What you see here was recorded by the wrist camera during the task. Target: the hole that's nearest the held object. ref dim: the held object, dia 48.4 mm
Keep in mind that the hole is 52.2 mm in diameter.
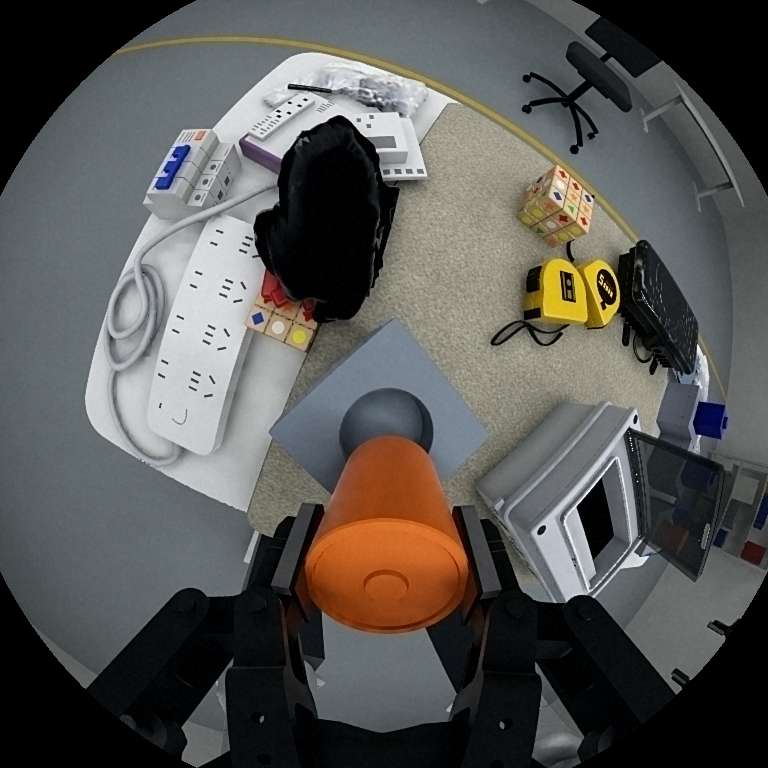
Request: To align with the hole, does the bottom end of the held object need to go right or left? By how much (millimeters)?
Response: Right, 1.3 mm
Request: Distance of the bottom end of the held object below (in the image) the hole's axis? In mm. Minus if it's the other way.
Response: 21.0
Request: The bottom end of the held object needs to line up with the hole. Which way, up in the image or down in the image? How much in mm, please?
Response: Up, 21.0 mm
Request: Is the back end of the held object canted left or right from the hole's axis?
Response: Left
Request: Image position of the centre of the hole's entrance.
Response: (388, 436)
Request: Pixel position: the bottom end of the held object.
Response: (389, 479)
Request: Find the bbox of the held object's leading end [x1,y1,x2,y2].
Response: [343, 435, 435, 517]
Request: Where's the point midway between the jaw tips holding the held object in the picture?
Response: (387, 533)
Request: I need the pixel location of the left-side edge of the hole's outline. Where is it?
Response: (339, 438)
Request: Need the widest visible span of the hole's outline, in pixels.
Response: 96 px
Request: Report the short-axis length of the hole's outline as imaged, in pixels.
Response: 90 px
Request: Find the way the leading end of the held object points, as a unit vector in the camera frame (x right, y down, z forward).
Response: [0.03, -0.09, 1.00]
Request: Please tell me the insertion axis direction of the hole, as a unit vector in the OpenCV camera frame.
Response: [-0.20, -0.08, 0.98]
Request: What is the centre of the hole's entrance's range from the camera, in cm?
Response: 16.0 cm
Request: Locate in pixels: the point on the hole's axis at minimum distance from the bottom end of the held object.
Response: (392, 441)
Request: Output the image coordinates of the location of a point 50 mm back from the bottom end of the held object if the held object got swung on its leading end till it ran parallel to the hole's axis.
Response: (418, 528)
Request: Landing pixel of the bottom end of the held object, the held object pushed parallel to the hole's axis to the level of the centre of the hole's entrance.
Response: (385, 472)
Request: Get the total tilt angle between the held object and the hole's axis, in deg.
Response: 13°
